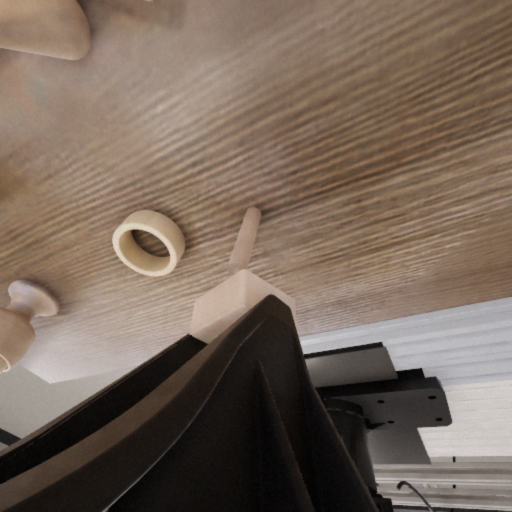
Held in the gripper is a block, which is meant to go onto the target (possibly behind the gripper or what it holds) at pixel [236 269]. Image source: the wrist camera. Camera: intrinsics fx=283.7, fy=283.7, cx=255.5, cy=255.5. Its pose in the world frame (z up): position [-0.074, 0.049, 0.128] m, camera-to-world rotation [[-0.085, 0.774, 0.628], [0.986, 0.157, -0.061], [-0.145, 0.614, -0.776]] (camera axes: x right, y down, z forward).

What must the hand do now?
Swing the block's back end 10 degrees left and 8 degrees toward the camera, pivoting on its leading end. Shift the block 6.7 mm left and 1.8 mm toward the camera. Then slide it straight on.
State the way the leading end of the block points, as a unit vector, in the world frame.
[-0.15, -0.15, -0.98]
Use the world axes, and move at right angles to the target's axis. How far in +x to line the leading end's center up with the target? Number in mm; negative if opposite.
-2.7
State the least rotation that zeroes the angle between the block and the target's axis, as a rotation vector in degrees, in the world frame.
[9, -9, 0]
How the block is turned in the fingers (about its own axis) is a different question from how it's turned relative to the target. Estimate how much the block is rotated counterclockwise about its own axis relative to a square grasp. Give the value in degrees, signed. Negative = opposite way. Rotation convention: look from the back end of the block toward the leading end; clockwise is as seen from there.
7
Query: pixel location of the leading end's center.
[244, 300]
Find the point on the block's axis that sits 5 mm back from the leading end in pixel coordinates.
[244, 311]
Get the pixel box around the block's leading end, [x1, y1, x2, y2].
[193, 267, 296, 325]
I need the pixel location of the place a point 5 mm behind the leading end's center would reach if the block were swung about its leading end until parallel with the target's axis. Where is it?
[242, 309]
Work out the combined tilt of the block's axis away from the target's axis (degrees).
12 degrees
